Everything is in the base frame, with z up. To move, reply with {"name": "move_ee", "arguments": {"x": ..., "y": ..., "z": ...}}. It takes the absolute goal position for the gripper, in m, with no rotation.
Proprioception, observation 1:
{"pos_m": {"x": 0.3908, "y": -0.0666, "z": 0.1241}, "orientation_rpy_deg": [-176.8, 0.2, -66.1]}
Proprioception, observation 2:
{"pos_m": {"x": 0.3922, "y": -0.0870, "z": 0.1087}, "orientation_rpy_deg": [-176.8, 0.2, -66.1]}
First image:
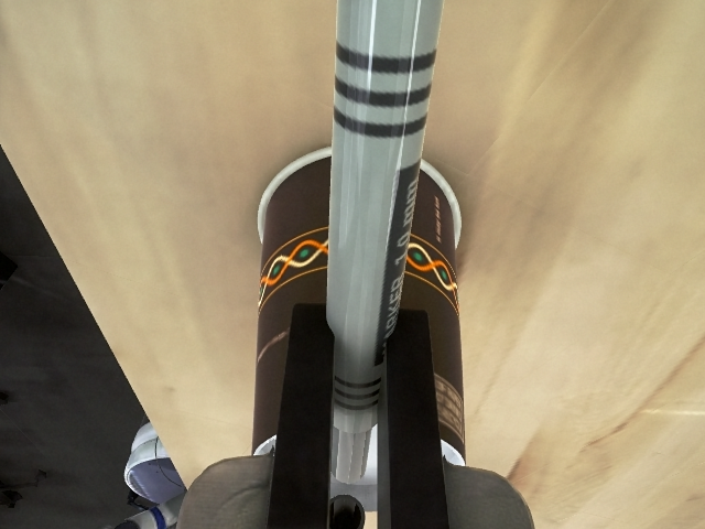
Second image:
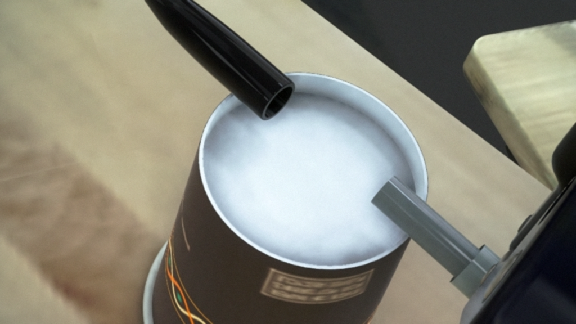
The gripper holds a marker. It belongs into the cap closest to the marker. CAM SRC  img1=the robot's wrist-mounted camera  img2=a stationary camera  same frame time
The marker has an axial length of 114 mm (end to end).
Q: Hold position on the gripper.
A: {"name": "move_ee", "arguments": {"x": 0.3922, "y": -0.0870, "z": 0.1087}}
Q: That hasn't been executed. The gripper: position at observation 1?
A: {"x": 0.3908, "y": -0.0666, "z": 0.1241}
